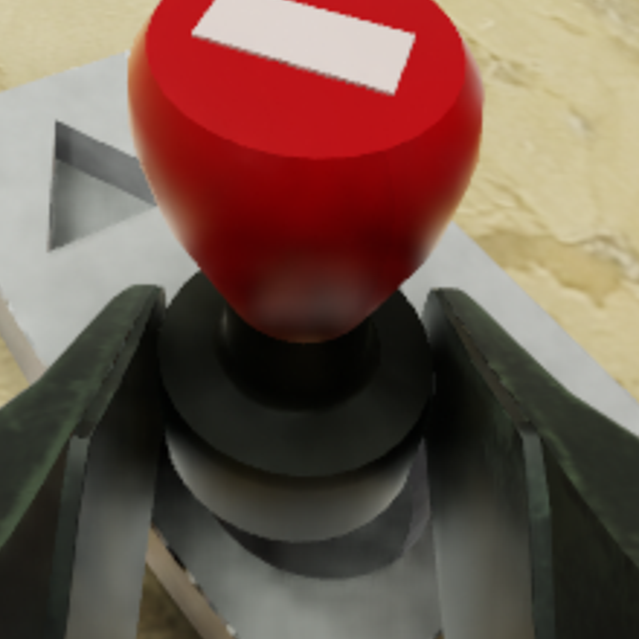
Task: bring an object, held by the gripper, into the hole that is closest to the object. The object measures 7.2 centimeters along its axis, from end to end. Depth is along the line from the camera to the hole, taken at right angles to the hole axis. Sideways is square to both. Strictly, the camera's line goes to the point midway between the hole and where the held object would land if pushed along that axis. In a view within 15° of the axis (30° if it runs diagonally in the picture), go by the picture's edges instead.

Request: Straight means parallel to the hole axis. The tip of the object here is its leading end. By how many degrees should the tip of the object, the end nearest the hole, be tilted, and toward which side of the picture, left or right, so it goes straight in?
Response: 11° to the left
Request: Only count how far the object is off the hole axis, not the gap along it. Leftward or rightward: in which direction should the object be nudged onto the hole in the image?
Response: Rightward
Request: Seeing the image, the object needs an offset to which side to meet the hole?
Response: The right
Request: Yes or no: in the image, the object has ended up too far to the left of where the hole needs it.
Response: Yes
